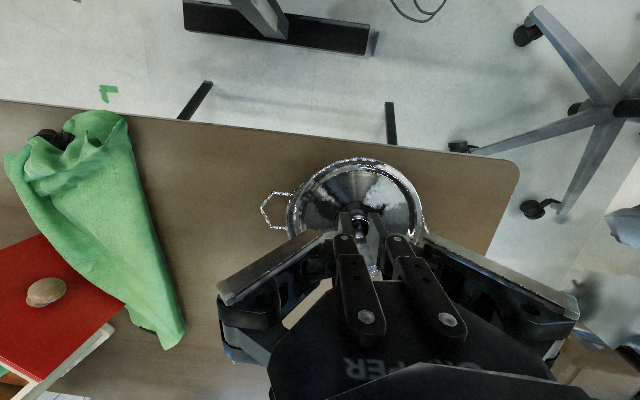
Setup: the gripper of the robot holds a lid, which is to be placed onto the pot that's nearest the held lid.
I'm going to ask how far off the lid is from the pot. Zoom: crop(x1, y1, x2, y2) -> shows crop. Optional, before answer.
crop(170, 70, 470, 370)
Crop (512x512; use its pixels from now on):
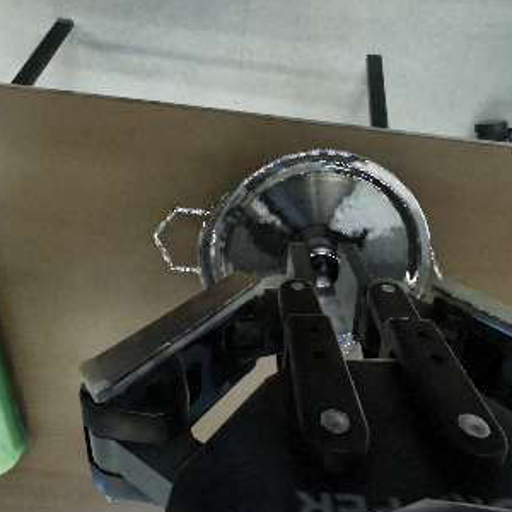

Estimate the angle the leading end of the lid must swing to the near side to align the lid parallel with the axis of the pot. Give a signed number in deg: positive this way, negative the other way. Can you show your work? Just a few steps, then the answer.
Leading end at (318, 258)
10 mm back along its center line: (321, 266)
If it were straight, that would be at (320, 269)
The difference has a component of 2.4 px to the near side
At about 2.04 px/mm, that's 2.4 / 2.04 = 1.2 mm
Its rear end leans asin(1.2 / 10) = 7° that way, so its leading end points to the far side
=> 7

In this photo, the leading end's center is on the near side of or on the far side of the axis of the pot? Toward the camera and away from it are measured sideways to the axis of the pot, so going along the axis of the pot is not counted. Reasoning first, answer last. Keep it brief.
Leading end at (318, 258), pot at (297, 264)
Gap along the axis ≈ 10.0 mm
Pushed straight on, it lands at (317, 249)
Its miss has a component of 12.4 px to the near side
Scale that way ≈ 1.85 px/mm
Offset = 12.4 / 1.85 = 6.7 mm
=> near side

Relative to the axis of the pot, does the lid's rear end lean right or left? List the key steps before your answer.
Leading end at (318, 258)
10 mm back along its center line: (321, 266)
If it were straight, that would be at (320, 269)
The difference has a component of 0.7 px right
At about 2.33 px/mm, that's 0.7 / 2.33 = 0.3 mm
Its rear end leans asin(0.3 / 10) = 2° that way, so its leading end points left
=> right

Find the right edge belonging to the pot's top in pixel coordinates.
(402, 253)

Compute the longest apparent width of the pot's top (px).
205 px

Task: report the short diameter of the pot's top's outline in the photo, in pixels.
182 px

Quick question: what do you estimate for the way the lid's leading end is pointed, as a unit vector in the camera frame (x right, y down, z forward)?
[0.06, -0.25, 0.97]

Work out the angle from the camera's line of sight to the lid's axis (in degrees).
20°
